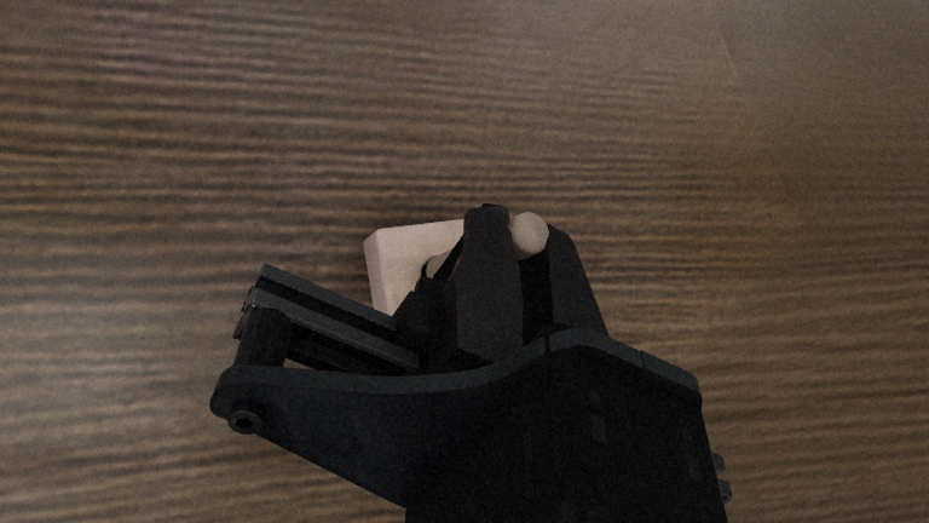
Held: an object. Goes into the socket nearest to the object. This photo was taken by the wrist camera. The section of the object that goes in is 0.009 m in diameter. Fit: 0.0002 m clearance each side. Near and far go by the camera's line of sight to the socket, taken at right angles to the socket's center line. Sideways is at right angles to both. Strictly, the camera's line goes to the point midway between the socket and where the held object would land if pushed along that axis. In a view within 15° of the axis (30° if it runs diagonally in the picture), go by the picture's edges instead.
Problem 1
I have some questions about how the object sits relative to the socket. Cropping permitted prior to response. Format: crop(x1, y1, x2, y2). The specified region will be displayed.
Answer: crop(360, 230, 490, 360)
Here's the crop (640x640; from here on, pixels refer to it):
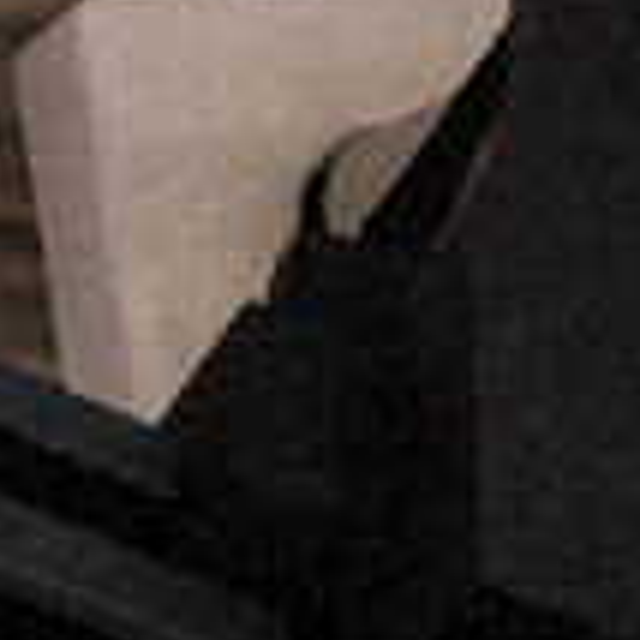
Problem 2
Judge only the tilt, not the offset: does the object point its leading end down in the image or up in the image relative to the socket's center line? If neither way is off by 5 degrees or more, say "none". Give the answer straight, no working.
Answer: none
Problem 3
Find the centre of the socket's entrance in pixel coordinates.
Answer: (392, 220)
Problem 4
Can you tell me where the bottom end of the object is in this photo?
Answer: (404, 212)
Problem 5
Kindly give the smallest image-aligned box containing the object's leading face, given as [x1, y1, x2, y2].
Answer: [324, 128, 483, 296]
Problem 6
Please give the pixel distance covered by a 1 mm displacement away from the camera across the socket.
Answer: 17.8
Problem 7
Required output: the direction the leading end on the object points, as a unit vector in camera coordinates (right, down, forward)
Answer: [-0.39, 0.19, 0.90]
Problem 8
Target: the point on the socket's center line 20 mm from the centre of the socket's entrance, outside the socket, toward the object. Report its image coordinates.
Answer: (516, 159)
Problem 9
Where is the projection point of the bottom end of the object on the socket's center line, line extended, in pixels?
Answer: (410, 211)
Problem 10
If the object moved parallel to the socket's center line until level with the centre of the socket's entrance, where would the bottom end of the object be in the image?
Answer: (386, 220)
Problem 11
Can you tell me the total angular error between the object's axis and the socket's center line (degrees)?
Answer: 5 degrees
